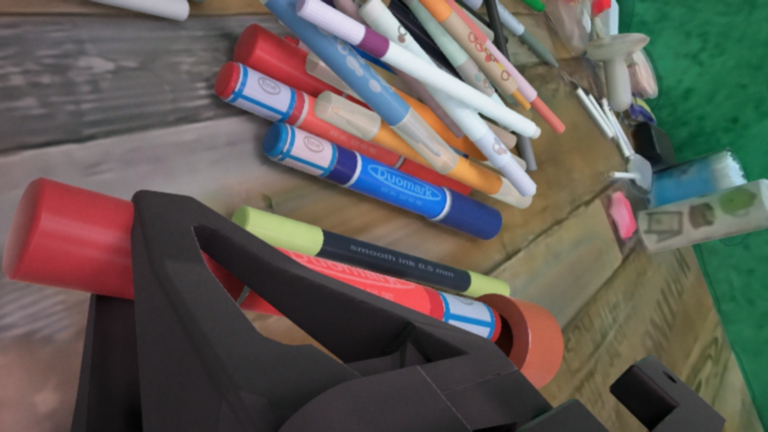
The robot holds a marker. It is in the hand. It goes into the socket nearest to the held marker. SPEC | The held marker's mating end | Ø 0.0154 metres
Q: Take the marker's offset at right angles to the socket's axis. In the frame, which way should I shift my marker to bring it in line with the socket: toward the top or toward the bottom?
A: bottom
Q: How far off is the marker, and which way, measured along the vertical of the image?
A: 4.4 mm toward the top
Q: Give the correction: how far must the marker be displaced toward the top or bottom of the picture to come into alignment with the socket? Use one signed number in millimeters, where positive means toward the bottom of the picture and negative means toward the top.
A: +4.4 mm
